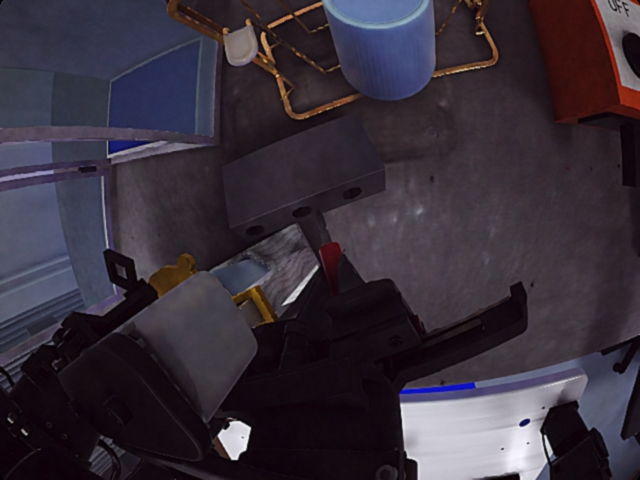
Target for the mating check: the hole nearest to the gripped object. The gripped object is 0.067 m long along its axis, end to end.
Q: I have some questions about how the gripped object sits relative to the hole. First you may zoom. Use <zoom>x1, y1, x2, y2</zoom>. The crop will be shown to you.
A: <zoom>250, 170, 360, 280</zoom>
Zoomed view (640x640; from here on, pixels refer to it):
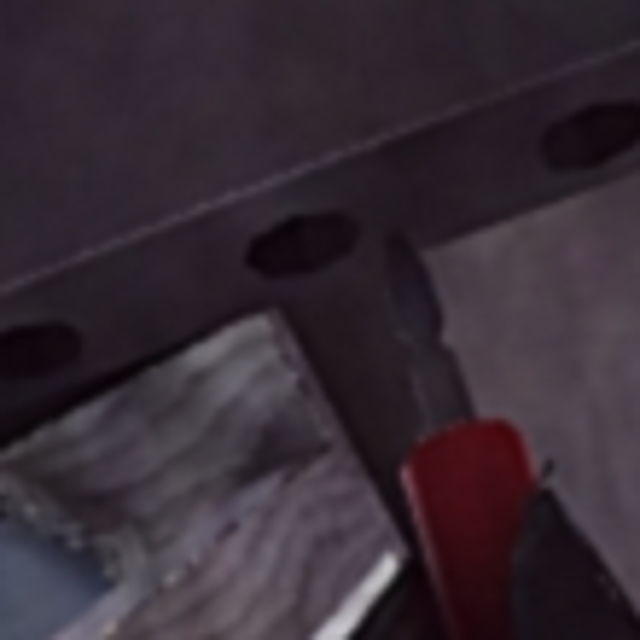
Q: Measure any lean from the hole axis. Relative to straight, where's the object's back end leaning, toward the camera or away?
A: It's leaning toward the camera.
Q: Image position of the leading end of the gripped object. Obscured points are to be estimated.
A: [392, 234]
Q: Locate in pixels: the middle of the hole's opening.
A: [303, 245]
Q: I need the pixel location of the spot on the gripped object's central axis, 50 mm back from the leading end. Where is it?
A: [504, 584]
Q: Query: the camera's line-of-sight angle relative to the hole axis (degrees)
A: 62°
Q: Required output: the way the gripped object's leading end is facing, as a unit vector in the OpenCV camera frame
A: [-0.26, -0.85, 0.47]
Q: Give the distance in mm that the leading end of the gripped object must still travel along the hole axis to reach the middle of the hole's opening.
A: 2.6 mm
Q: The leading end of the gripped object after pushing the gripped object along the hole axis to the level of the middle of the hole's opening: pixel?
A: [387, 217]
